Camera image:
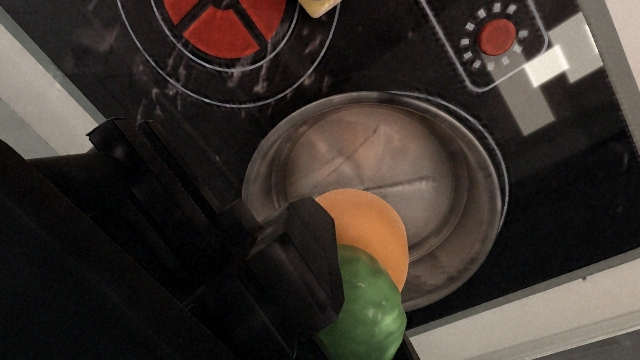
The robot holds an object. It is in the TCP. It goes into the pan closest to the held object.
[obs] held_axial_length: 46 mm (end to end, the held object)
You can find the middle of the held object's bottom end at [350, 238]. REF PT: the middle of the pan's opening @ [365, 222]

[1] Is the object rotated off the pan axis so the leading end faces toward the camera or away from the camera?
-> away
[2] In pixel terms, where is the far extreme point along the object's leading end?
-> [347, 285]
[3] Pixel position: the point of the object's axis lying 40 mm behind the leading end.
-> [331, 321]
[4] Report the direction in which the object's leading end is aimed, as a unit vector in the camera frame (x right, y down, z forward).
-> [0.20, -0.29, 0.94]
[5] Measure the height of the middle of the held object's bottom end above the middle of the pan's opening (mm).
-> 12.1 mm
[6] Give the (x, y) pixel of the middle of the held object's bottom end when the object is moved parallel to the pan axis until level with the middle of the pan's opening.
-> [352, 220]
